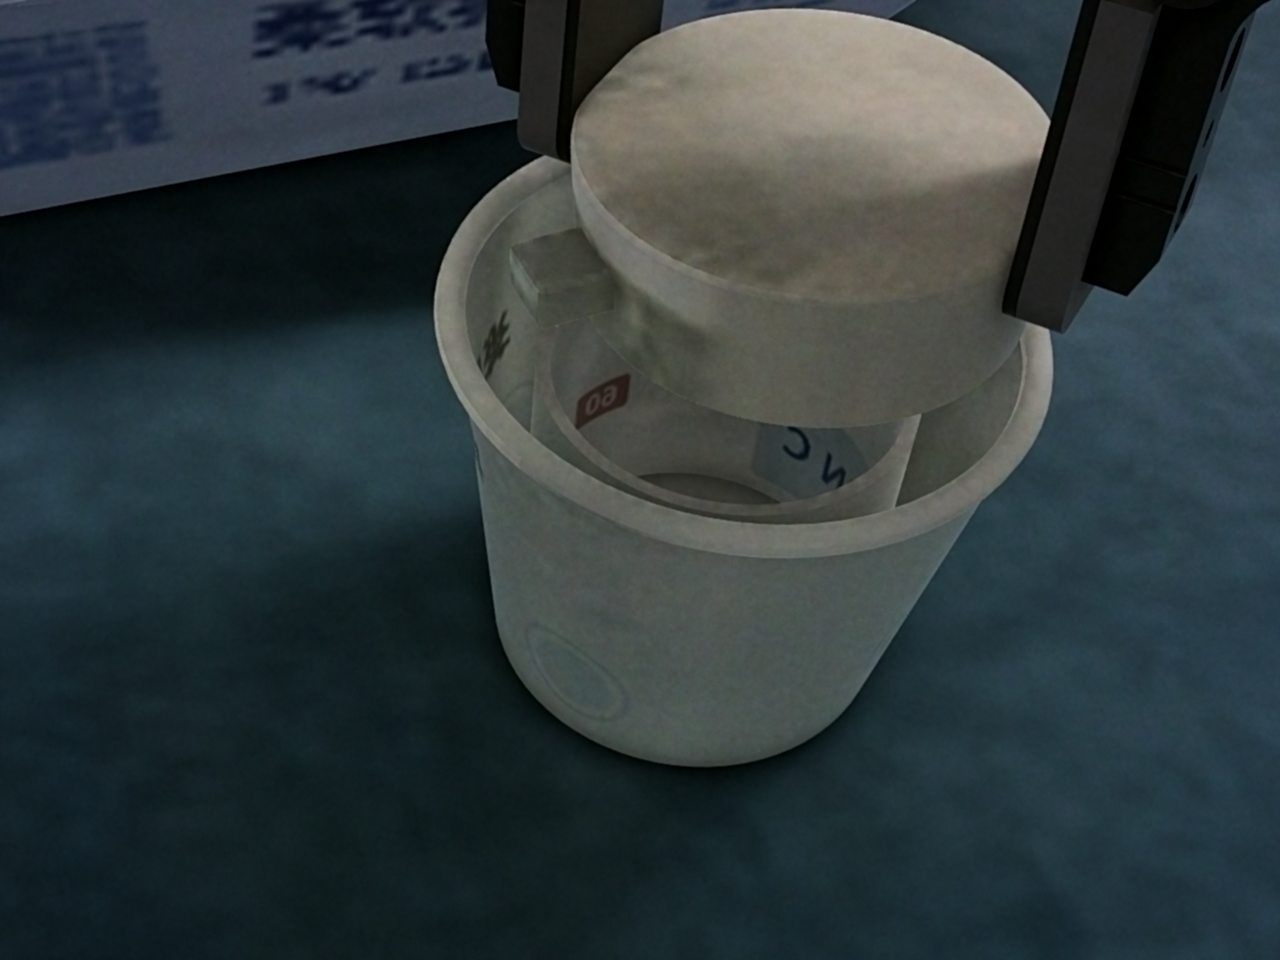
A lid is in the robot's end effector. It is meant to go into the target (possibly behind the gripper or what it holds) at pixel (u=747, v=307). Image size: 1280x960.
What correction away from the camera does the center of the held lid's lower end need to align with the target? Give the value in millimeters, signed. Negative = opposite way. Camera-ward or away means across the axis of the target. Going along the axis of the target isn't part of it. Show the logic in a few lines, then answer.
Lower end at [802, 272], target at [747, 307]
Gap along the axis ≈ 4.7 mm
Pushed straight in, it lands at [795, 302]
Its miss has a component of 13.5 px farther from the camera
Scale that way ≈ 5.58 px/mm
Offset = 13.5 / 5.58 = 2.4 mm
Final answer: -2.4
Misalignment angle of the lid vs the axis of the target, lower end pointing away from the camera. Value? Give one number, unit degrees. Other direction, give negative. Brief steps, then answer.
Lower end at [802, 272]
10 mm back along its center line: [810, 203]
If it were straight, that would be at [816, 206]
The difference has a component of 1.3 px farther from the camera
At about 5.51 px/mm, that's 1.3 / 5.51 = 0.2 mm
Its back end leans asin(0.2 / 10) = 1° that way, so its lower end points closer to the camera
Final answer: -1
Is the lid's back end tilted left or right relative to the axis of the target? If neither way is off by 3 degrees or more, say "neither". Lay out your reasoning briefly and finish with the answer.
Lower end at [802, 272]
10 mm back along its center line: [810, 203]
If it were straight, that would be at [816, 206]
The difference has a component of 5.8 px left
At about 8.84 px/mm, that's 5.8 / 8.84 = 0.7 mm
Its back end leans asin(0.7 / 10) = 4° that way, so its lower end points right
Final answer: left
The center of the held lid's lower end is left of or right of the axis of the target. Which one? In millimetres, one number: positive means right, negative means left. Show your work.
Lower end at [802, 272], target at [747, 307]
Gap along the axis ≈ 4.7 mm
Pushed straight in, it lands at [795, 302]
Its miss has a component of 46.3 px right
Scale that way ≈ 8.44 px/mm
Offset = 46.3 / 8.44 = 5.5 mm
Final answer: 5.5
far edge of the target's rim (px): [783, 138]
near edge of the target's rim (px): [703, 515]
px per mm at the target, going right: 8.5
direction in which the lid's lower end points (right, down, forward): [-0.03, 0.70, 0.71]
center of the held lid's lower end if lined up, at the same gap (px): [753, 277]
